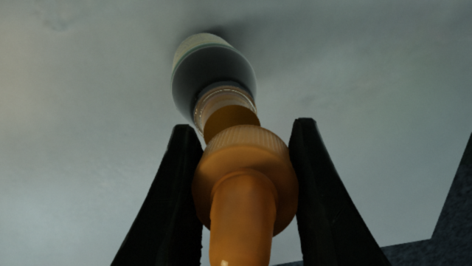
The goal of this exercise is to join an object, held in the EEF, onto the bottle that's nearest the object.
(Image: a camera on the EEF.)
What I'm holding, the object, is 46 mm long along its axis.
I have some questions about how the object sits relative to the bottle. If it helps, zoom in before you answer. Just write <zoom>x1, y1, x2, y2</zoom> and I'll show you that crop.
<zoom>160, 16, 410, 266</zoom>
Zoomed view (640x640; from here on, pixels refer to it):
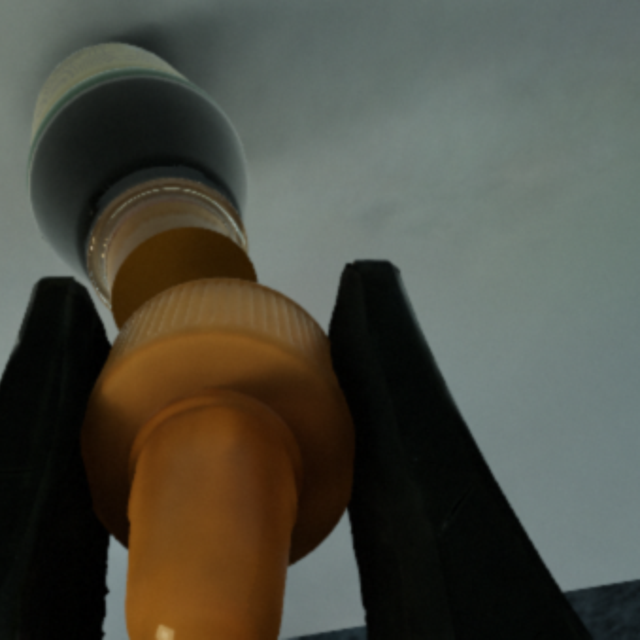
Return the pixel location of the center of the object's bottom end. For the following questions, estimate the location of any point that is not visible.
(221, 391)
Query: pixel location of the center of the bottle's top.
(185, 298)
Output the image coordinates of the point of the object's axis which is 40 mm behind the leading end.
(204, 600)
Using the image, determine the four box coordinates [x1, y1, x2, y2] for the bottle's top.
[110, 226, 258, 363]
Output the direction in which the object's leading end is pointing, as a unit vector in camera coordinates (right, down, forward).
[0.07, -0.27, 0.96]
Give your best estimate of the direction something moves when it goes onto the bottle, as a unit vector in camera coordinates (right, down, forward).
[-0.18, -0.41, 0.89]
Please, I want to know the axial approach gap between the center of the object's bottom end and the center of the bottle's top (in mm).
29.8 mm
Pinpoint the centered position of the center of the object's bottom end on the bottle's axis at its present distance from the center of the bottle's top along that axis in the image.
(224, 392)
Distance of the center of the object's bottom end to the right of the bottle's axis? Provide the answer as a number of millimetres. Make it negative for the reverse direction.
-0.3
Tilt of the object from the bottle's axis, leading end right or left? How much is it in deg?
Right, 10°
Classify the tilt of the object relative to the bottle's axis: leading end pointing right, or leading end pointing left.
Right
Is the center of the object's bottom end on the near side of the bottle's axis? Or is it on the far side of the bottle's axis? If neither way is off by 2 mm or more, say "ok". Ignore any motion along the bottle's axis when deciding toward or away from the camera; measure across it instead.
ok
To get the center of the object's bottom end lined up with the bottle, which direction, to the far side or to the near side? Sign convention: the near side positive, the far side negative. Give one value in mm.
-0.4
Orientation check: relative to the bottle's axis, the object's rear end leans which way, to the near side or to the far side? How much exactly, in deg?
Near side, 14°
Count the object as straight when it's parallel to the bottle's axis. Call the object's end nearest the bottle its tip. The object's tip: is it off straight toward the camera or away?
Away, by 14°.
